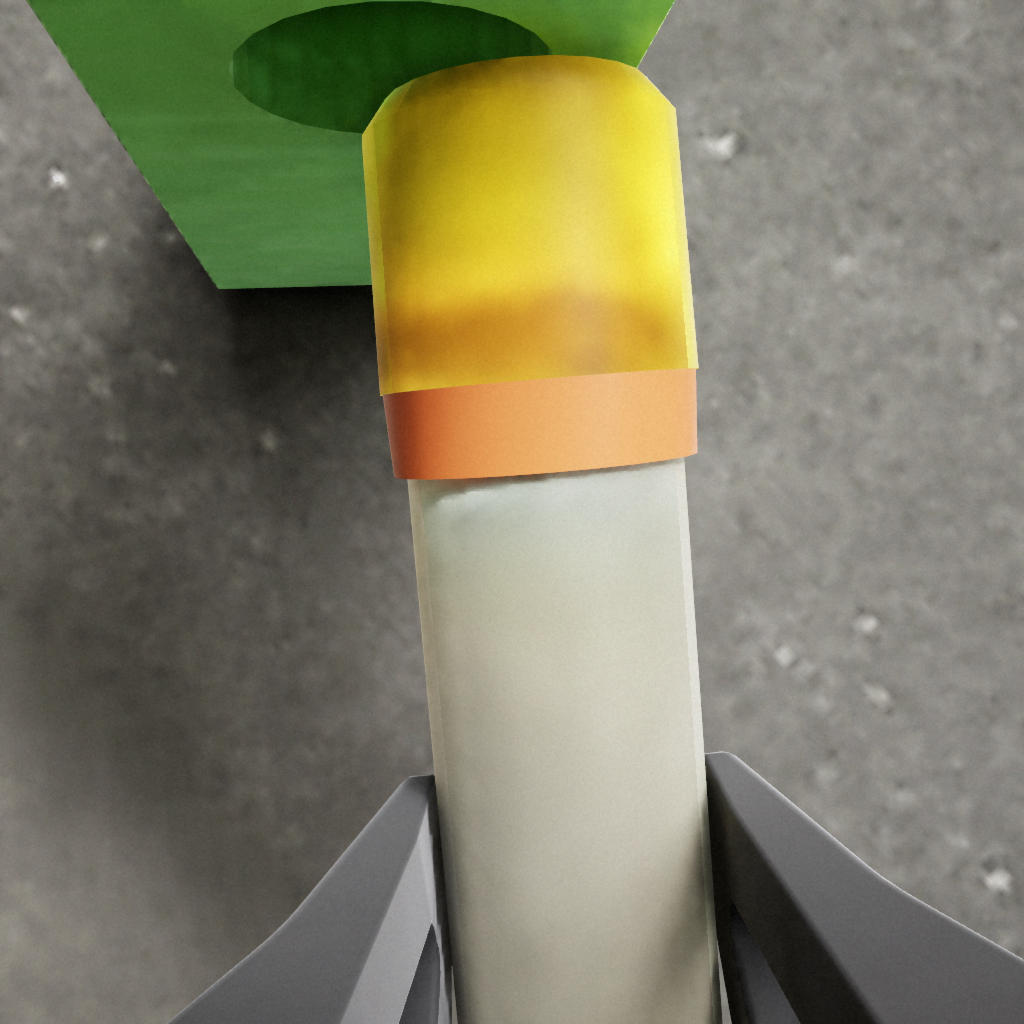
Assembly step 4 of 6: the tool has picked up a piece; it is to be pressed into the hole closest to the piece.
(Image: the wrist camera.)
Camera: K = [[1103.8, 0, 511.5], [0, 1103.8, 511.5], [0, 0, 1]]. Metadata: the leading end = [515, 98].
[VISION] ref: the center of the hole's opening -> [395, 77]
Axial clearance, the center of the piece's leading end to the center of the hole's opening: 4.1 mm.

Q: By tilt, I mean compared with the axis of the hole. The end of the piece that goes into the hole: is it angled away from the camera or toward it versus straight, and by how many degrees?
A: Toward the camera, 6.0°
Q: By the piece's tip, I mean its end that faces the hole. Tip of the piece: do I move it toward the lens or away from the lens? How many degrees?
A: Away from the lens, 6.0°
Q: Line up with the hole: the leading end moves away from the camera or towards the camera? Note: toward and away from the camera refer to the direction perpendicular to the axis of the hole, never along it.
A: away
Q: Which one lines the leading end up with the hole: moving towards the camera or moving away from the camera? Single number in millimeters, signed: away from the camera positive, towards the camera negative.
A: +4.4
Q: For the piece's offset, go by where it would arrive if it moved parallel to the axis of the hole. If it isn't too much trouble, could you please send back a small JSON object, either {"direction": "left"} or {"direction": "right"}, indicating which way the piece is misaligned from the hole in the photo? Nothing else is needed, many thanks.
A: {"direction": "right"}
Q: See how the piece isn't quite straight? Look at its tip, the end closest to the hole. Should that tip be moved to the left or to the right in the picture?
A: Right
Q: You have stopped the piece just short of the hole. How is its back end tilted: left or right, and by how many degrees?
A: Right, 1.9°
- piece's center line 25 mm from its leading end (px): [538, 377]
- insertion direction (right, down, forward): [-0.05, -1.00, 0.01]
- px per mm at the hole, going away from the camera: 4.4
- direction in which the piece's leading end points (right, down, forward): [-0.08, -0.99, -0.10]
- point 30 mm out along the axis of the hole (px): [412, 396]
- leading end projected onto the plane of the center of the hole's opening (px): [513, 52]
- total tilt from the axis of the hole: 6.3°
